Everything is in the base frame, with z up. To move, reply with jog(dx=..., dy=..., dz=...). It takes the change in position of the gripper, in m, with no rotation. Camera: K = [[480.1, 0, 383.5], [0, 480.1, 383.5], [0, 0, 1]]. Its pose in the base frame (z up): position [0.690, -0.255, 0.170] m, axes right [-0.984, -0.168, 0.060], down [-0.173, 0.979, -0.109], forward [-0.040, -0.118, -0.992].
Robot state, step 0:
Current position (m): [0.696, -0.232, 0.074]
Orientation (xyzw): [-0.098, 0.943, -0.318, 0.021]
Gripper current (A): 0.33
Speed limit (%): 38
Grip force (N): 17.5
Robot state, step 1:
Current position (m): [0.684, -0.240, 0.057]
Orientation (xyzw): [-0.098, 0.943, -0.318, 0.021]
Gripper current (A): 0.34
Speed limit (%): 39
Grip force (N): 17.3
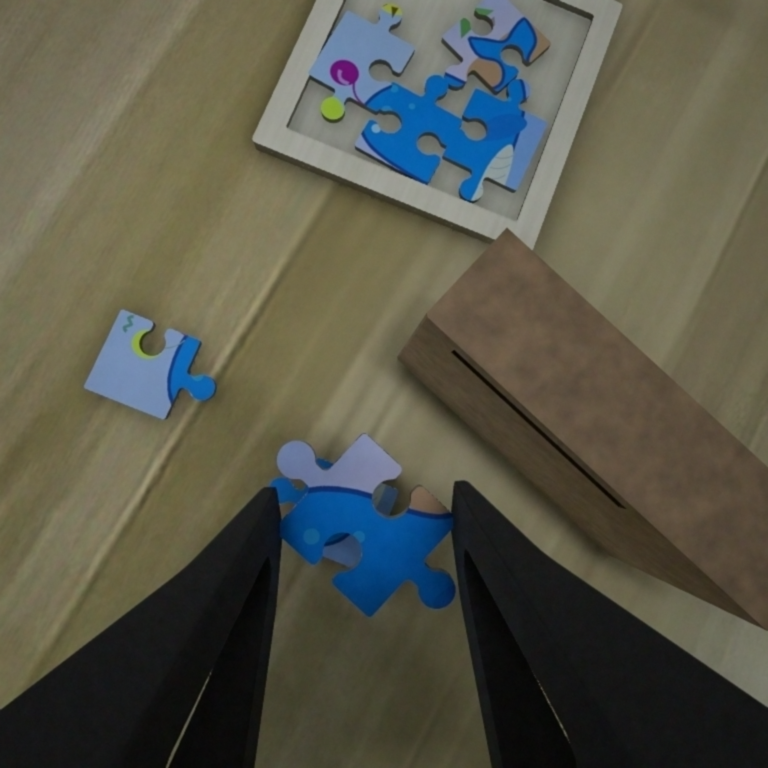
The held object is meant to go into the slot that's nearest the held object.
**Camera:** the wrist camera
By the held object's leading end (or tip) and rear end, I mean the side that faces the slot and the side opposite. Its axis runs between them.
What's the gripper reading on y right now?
-0.240
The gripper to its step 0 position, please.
jog(dx=0.012, dy=0.008, dz=0.017)
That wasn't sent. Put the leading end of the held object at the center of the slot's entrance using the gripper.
jog(dx=-0.027, dy=-0.015, dz=0.002)
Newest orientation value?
[-0.098, 0.943, -0.318, 0.021]
